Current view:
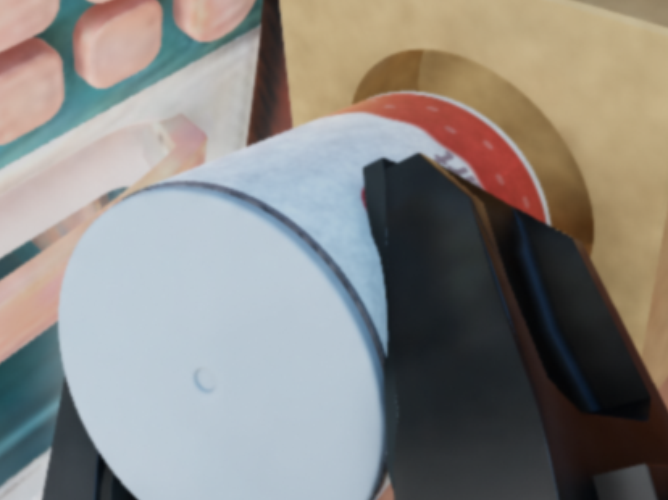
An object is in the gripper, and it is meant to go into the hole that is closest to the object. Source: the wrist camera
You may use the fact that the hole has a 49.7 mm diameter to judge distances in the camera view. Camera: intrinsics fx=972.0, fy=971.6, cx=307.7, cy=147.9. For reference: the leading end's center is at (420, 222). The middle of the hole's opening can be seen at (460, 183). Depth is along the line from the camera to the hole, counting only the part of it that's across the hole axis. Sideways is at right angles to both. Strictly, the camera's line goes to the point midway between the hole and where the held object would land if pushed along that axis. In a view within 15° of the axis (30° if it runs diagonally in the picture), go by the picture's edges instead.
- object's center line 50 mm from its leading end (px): (252, 345)
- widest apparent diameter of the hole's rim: 298 px
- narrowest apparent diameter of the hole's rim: 192 px
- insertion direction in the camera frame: [0.68, -0.47, 0.56]
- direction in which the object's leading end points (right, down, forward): [0.50, -0.23, 0.83]
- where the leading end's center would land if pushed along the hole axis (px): (461, 188)

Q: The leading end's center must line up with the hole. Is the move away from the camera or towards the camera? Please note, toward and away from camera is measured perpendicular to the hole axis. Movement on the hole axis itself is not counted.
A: towards

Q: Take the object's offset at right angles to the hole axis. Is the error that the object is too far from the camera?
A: Yes

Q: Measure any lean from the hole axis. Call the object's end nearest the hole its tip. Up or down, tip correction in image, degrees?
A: Up 2°

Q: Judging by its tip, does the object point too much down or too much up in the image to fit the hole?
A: down

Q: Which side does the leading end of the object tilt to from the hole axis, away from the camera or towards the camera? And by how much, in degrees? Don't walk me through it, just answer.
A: away, 23 degrees

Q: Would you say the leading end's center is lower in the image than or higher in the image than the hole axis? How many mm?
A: lower, 0.7 mm
